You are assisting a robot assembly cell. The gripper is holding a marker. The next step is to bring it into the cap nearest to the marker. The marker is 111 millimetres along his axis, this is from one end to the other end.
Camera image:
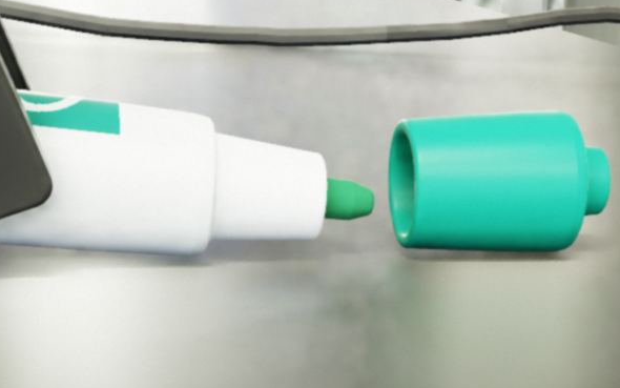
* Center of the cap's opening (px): x=401, y=184
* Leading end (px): x=372, y=202
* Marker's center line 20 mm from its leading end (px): x=213, y=187
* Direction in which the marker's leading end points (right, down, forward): [0.91, 0.04, 0.41]
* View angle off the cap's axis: 76°
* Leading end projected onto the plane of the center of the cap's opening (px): x=402, y=202
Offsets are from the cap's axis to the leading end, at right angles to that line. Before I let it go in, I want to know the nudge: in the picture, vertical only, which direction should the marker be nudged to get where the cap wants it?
Up
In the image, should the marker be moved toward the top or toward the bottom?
Top
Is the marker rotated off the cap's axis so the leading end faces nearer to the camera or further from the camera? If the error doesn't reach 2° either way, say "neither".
neither
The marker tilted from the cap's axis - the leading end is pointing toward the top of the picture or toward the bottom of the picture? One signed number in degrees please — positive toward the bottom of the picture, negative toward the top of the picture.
5
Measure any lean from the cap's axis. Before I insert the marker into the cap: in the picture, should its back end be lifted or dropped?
Dropped
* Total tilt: 5°
